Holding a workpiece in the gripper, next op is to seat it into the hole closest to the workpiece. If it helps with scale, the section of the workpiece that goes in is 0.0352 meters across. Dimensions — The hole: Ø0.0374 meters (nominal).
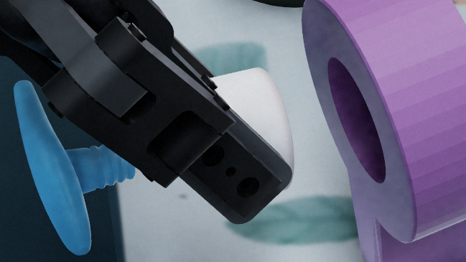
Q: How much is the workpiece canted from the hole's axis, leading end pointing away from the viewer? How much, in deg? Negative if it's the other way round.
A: 7
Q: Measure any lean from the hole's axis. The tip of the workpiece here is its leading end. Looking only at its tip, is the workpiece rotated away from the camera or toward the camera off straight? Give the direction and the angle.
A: Away from the camera, 7°
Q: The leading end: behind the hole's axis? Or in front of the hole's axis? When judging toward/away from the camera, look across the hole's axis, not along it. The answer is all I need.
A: behind
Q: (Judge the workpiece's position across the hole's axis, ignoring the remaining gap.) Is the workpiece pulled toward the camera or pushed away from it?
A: pushed
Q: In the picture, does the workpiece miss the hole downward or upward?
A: It misses upward in the picture.
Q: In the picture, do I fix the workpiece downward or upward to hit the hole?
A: Fix it downward in the picture.
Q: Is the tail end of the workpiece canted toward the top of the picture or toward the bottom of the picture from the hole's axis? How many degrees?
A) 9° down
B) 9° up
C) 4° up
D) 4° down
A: B
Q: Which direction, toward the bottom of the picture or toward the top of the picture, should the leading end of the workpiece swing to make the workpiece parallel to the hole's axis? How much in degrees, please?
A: up, 9°
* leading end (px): [271, 128]
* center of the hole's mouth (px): [356, 120]
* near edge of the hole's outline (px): [371, 114]
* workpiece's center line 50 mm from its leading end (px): [100, 167]
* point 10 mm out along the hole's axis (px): [323, 133]
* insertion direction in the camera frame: [0.90, -0.37, 0.22]
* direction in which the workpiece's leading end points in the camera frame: [0.92, -0.21, 0.33]
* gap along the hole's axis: 21.1 mm
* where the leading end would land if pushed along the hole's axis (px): [340, 101]
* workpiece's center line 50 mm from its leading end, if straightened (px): [105, 195]
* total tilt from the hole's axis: 11°
